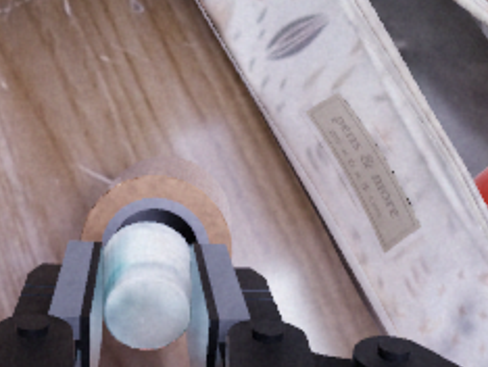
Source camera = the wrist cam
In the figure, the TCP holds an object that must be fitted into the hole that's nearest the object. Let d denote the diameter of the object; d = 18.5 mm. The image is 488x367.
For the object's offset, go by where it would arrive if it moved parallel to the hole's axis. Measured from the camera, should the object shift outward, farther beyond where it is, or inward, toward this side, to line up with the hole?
Outward

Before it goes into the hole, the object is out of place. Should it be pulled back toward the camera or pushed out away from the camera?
Pushed out

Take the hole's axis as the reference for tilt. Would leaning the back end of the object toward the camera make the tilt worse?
No

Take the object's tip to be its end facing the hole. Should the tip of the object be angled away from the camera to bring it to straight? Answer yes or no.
yes

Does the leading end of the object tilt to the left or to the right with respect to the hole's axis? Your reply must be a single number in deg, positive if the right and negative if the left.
-9

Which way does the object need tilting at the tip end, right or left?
Right

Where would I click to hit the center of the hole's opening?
[155, 251]

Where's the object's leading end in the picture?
[147, 262]

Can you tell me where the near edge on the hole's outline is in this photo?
[169, 210]

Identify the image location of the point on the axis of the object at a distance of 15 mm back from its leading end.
[147, 301]

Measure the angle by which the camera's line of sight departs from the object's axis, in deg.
29°

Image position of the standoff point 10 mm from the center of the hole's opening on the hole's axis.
[151, 263]

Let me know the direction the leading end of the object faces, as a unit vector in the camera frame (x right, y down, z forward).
[0.04, -0.39, 0.92]

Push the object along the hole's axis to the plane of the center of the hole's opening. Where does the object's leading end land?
[153, 244]

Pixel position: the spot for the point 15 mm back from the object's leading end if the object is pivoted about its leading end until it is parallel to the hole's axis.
[139, 284]
